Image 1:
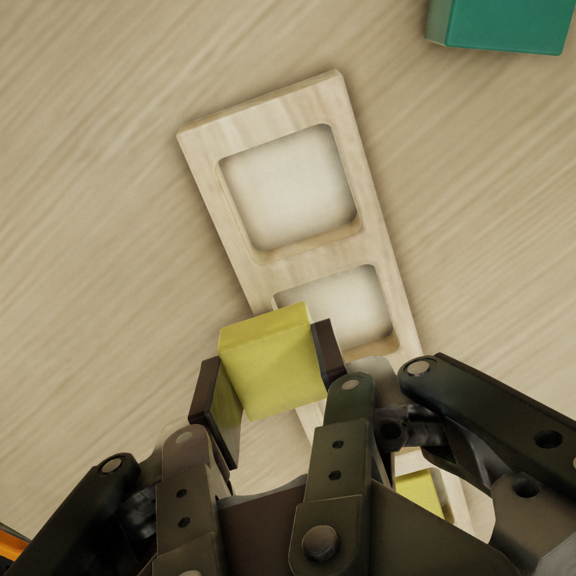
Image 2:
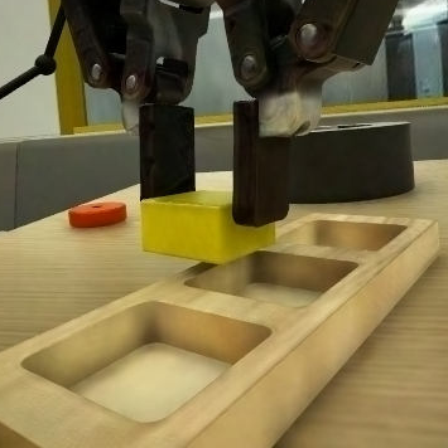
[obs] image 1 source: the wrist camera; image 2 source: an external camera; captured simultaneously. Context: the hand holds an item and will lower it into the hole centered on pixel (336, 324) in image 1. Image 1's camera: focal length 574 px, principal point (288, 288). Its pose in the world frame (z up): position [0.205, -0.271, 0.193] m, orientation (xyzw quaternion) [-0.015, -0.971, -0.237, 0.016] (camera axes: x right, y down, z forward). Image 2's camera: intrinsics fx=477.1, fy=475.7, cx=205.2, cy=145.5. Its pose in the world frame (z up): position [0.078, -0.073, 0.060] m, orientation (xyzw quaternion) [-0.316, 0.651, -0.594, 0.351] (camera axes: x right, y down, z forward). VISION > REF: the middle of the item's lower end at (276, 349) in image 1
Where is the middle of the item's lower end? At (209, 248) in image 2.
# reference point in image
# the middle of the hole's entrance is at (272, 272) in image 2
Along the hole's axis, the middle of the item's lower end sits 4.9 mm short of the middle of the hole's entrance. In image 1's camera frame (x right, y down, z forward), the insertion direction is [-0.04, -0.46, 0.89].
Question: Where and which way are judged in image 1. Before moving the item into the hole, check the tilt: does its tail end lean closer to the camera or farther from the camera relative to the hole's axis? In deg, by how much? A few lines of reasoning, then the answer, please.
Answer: If it were straight, the item would be seen about 34° from end-on
It's seen about 30° from end-on
Its tail end leans 34 - 30 = 4° closer to the camera, so its leading end points farther from the camera
Answer: 4 degrees closer
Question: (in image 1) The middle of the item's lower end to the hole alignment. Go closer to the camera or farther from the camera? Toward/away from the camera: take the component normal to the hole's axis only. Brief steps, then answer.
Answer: Image 1: leading end at (276, 349), hole at (336, 324)
Image 2: leading end at (209, 248), hole at (272, 272)
Let g be the gap along the axis, d the offset away from image 1's camera, and s the offset to the right in image 1
s ≈ -22.7 mm
In image 1 it looks 4.4 mm out along the axis: 0.53 g + 0.85 d + 0.09 s = 4.4
In image 2 it looks 8.5 mm out along the axis: 0.95 g - 0.22 d - 0.22 s = 8.5
Solving: g = 4.8 mm, d = 4.6 mm
Answer: closer
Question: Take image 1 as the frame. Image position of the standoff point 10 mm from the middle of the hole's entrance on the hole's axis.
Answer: (340, 339)
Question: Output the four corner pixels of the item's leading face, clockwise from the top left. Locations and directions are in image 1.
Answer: (219, 327), (304, 299), (331, 370), (250, 396)
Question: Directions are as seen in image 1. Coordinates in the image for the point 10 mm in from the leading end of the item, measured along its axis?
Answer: (277, 364)
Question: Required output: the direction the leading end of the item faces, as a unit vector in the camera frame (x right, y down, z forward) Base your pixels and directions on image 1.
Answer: [-0.04, -0.41, 0.91]
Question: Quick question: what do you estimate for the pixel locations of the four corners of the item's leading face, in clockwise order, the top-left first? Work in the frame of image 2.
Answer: (140, 252), (201, 234), (277, 244), (220, 266)
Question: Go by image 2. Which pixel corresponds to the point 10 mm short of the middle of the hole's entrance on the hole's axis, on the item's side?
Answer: (270, 239)
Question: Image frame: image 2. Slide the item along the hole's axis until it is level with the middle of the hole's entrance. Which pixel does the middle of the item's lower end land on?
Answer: (211, 263)
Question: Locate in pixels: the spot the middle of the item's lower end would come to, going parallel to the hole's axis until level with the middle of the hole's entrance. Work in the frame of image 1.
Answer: (276, 342)
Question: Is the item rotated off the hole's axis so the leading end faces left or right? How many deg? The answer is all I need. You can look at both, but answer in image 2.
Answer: 3 degrees left
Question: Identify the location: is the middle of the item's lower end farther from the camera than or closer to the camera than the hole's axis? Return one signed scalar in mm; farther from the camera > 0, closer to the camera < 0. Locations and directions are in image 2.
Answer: 13.8
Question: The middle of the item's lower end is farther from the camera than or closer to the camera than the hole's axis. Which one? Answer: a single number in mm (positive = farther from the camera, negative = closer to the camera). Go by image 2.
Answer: 13.8
